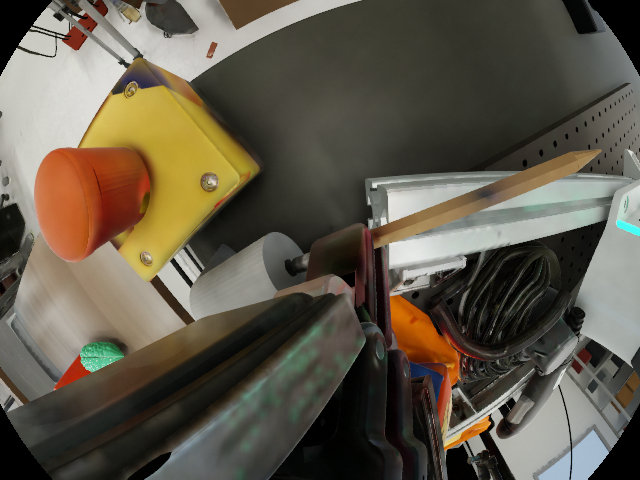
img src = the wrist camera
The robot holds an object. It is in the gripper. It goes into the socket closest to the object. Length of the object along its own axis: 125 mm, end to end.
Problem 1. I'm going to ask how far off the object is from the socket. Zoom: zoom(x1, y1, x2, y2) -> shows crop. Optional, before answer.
zoom(240, 200, 340, 300)
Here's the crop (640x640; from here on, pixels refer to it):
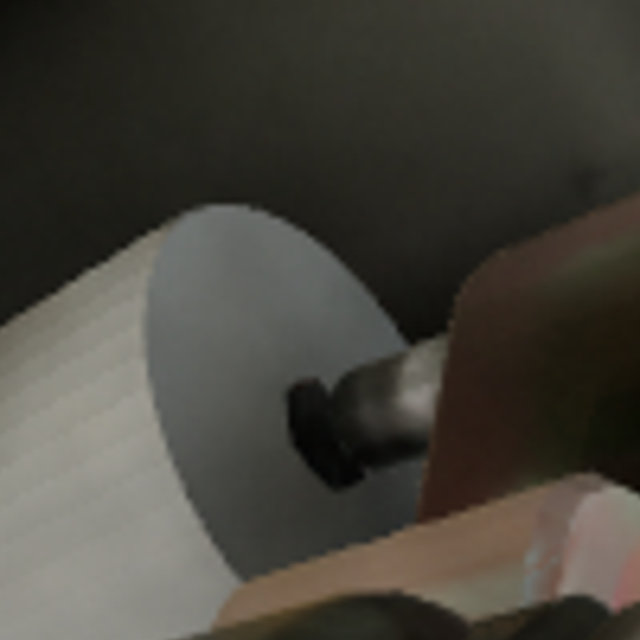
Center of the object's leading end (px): [359, 423]
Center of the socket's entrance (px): [325, 434]
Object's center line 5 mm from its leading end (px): [421, 402]
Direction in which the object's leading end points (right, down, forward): [-0.81, 0.32, 0.48]
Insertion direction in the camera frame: [-0.82, 0.44, 0.37]
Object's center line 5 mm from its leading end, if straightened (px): [422, 391]
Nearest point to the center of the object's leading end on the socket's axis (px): [343, 425]
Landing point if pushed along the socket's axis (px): [341, 432]
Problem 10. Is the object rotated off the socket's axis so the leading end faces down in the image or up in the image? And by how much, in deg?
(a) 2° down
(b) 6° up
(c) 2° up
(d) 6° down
b
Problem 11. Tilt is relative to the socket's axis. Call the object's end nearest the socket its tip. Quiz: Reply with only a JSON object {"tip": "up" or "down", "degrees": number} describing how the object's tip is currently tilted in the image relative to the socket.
{"tip": "up", "degrees": 6}
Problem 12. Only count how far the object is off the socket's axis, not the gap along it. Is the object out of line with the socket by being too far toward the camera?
No
